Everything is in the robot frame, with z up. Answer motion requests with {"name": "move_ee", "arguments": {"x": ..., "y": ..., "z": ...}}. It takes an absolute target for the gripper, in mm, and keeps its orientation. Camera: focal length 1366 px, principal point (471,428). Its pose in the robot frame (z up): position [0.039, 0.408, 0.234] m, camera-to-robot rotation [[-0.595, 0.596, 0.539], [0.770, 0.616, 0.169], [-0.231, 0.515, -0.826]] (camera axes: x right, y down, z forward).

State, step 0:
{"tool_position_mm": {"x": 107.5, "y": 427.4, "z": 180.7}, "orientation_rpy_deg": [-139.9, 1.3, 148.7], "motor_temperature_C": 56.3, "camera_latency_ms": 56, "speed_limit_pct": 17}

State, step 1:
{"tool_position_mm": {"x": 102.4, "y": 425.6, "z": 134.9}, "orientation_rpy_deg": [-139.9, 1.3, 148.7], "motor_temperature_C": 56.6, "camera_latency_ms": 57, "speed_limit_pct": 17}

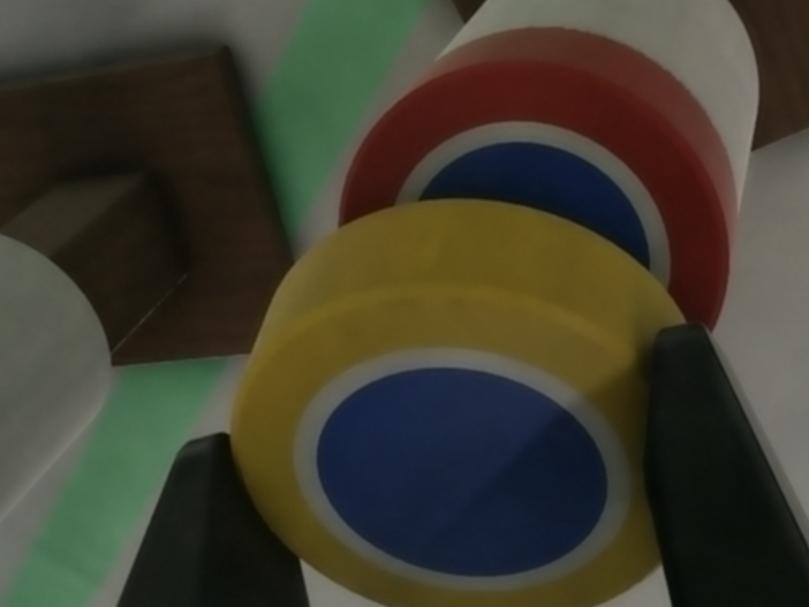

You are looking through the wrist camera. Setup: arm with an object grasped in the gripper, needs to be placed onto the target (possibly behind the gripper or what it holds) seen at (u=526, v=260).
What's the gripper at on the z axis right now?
134.9 mm
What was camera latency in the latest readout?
57 ms
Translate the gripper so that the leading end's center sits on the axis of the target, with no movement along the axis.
{"name": "move_ee", "arguments": {"x": 98.7, "y": 423.7, "z": 134.9}}
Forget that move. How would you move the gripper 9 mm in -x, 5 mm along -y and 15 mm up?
{"name": "move_ee", "arguments": {"x": 93.4, "y": 420.6, "z": 149.9}}
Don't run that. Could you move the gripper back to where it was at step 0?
{"name": "move_ee", "arguments": {"x": 107.5, "y": 427.4, "z": 180.7}}
